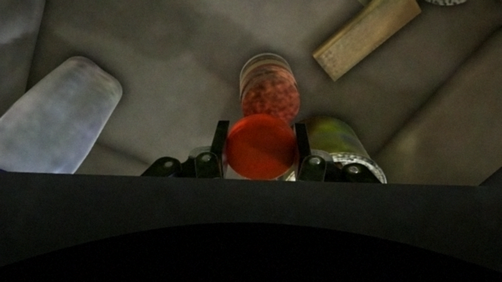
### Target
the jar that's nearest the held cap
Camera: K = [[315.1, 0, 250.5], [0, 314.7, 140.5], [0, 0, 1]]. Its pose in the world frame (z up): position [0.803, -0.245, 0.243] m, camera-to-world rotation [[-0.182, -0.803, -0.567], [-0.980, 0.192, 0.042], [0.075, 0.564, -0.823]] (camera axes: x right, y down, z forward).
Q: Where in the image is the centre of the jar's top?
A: [271, 105]
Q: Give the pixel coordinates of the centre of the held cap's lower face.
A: [261, 144]
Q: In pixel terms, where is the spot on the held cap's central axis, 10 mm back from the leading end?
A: [260, 153]
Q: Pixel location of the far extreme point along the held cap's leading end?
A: [267, 171]
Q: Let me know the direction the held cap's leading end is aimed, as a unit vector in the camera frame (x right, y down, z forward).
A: [0.06, -0.54, 0.84]
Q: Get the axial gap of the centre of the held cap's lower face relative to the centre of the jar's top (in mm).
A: 30.5 mm
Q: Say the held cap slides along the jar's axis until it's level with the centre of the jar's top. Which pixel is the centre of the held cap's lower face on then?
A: [256, 119]
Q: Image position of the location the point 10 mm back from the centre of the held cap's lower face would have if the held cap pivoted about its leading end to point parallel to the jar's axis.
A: [262, 154]
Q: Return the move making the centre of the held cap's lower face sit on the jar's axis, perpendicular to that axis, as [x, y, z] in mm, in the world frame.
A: [8.4, -11.4, 0.0]
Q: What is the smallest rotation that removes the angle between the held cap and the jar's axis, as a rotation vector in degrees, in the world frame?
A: [8, -3, 0]
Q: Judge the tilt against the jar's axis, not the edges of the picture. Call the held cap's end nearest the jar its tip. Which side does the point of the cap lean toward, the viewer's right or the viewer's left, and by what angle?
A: The viewer's right, 7°
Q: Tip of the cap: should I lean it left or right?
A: Left.
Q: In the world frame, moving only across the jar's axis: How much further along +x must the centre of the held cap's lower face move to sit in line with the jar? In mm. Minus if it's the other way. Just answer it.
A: 8.4
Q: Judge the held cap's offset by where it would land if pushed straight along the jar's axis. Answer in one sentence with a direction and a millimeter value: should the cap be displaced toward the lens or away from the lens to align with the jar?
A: It should be displaced 8.1 mm toward the lens.
